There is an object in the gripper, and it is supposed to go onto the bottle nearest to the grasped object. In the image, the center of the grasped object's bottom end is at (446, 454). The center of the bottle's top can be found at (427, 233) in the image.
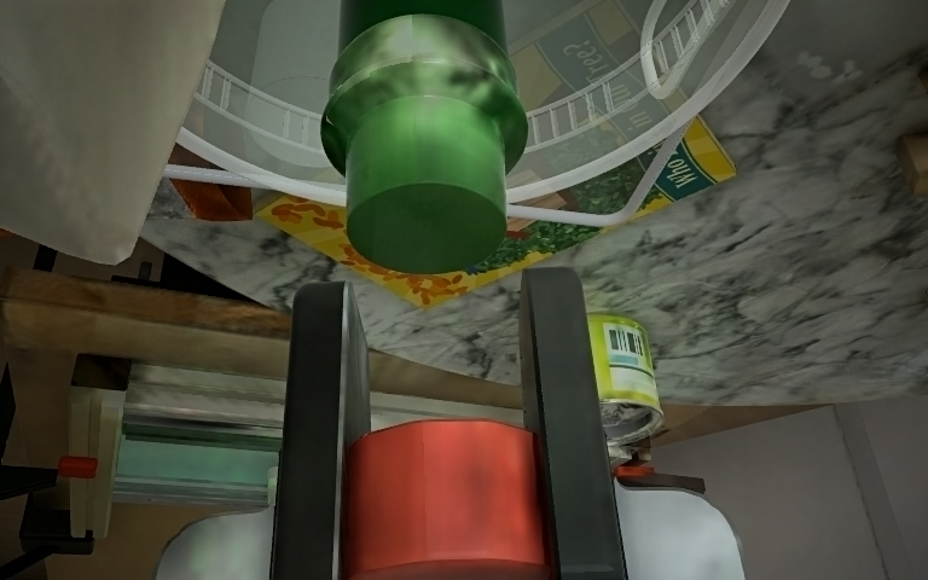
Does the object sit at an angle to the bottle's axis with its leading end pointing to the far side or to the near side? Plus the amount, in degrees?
0.1° to the far side

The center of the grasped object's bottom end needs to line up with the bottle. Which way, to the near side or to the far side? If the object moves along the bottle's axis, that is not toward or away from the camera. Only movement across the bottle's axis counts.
Near side

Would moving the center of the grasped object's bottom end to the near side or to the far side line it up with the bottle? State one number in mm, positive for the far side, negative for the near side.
-7.3
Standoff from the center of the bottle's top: 26.4 mm
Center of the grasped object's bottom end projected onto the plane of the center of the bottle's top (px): (439, 264)
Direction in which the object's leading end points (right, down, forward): [-0.04, -0.86, 0.51]
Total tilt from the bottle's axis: 0.3°
